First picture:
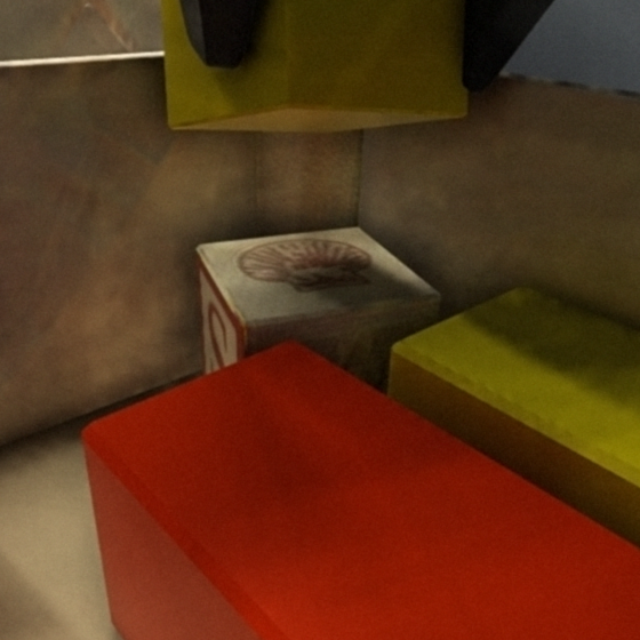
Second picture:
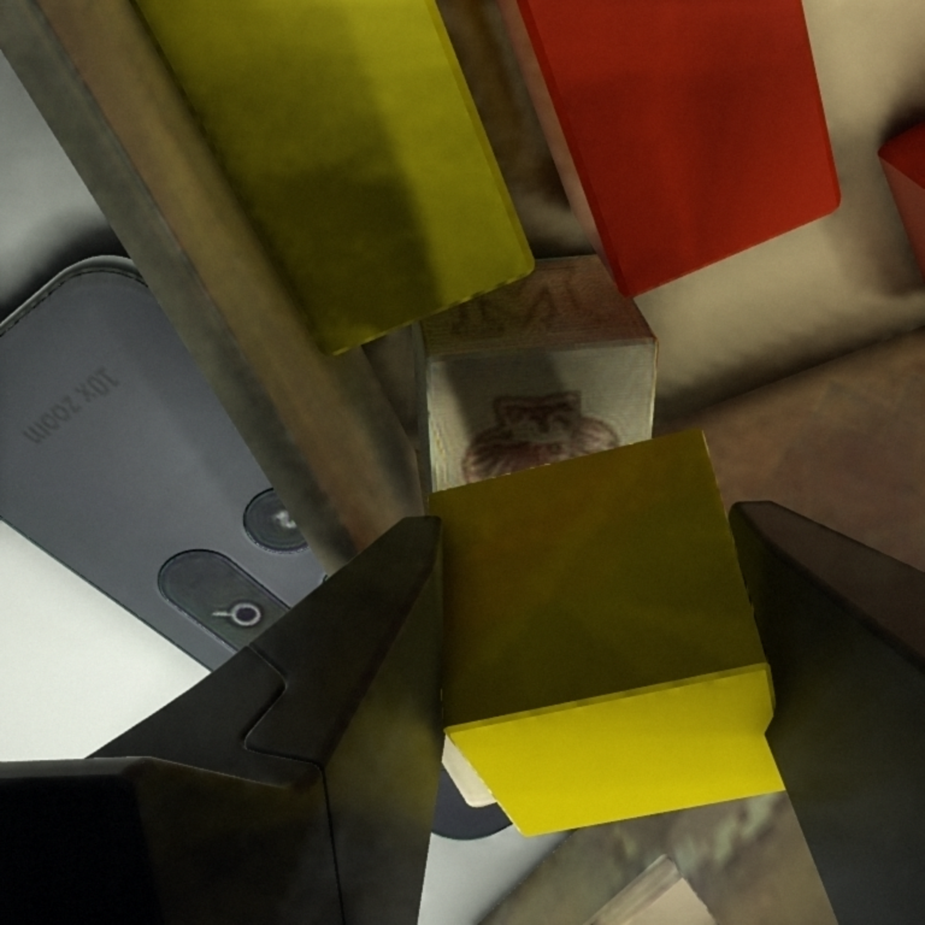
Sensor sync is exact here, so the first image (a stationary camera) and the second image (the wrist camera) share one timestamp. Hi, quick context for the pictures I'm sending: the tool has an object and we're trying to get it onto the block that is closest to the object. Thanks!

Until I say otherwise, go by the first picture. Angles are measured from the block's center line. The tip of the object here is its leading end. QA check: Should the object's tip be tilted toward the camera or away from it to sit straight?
The tip should be tilted 16° away from the camera.

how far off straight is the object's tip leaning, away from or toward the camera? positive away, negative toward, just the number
-16°

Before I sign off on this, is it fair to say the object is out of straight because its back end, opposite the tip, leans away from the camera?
Yes

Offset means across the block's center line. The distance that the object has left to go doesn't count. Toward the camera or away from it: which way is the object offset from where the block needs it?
Toward

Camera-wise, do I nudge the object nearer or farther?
farther

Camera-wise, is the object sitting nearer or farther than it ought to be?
nearer

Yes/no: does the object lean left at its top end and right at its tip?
yes

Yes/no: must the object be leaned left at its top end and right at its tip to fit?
no

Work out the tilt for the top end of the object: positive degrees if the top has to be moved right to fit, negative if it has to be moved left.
+3°
